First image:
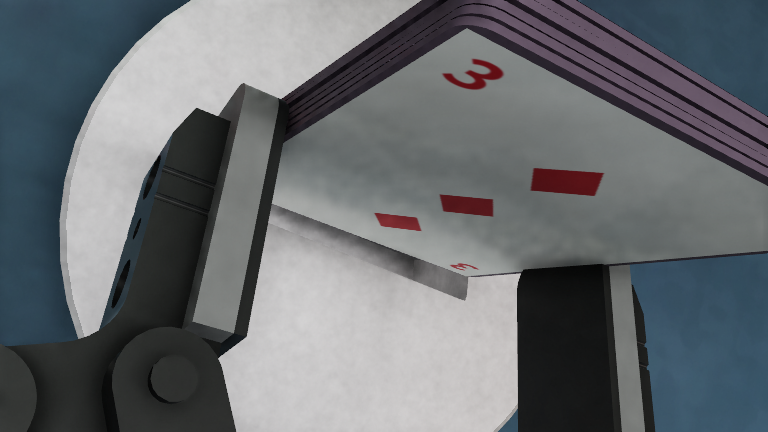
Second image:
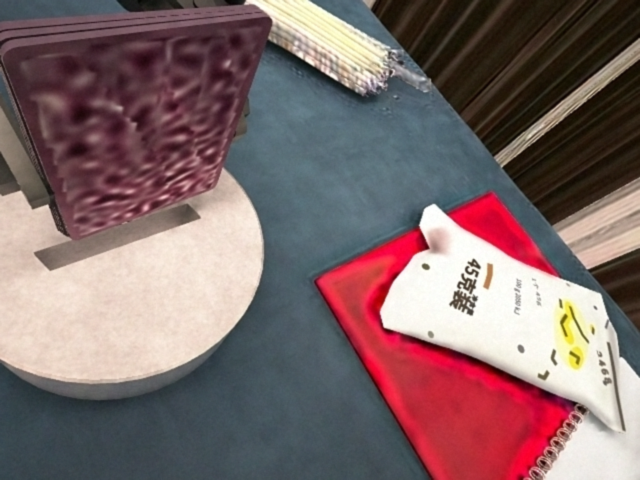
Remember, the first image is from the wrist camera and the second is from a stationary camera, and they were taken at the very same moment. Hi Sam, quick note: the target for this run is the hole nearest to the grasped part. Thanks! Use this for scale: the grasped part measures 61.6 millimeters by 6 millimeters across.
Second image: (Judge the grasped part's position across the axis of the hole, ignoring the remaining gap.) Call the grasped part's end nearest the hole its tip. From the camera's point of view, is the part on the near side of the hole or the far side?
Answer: The far side.

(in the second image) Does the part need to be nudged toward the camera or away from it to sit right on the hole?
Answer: Toward it

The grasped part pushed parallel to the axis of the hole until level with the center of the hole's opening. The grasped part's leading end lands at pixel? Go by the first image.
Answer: (325, 222)

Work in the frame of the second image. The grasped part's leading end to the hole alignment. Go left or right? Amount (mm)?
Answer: left, 6.2 mm

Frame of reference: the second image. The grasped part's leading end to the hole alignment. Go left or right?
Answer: left

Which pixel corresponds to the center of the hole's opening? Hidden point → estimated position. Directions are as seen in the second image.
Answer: (126, 233)

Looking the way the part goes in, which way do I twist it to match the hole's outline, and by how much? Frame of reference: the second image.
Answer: Clockwise, 2°

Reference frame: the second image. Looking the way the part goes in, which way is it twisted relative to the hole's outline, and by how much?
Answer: Counterclockwise, 2°

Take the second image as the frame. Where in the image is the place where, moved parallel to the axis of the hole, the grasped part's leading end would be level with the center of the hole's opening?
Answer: (142, 228)

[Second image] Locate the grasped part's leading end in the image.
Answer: (143, 209)

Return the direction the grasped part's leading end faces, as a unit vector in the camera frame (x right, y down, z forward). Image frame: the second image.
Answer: [-0.41, 0.38, 0.83]

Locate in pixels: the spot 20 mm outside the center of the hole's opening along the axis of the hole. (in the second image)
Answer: (126, 209)

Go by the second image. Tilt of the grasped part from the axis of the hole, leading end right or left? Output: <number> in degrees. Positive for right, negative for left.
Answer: 0

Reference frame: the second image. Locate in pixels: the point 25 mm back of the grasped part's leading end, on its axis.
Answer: (145, 178)

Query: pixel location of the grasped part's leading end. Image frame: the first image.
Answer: (349, 218)

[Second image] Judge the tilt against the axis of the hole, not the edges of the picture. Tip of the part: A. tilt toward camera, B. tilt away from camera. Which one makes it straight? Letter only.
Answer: A

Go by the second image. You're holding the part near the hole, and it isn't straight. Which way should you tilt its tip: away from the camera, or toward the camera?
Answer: toward

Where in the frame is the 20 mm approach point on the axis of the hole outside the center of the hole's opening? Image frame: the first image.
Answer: (386, 230)

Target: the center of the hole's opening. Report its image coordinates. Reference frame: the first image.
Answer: (352, 233)

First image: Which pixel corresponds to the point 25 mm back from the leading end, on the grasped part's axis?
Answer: (407, 203)

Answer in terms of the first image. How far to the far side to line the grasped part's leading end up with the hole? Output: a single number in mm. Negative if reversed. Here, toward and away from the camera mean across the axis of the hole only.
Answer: 6.1

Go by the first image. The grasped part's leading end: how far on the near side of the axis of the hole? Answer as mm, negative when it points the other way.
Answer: 6.1
